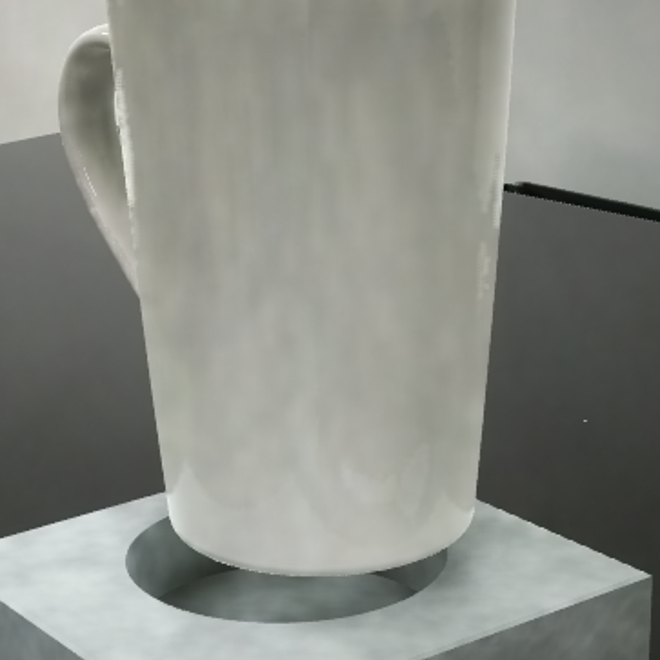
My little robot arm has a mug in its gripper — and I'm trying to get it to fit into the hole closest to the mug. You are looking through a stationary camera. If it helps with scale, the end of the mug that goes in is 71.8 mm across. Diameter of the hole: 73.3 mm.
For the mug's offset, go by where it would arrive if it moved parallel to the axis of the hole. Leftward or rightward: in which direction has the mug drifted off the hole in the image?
Rightward
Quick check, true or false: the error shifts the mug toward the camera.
False
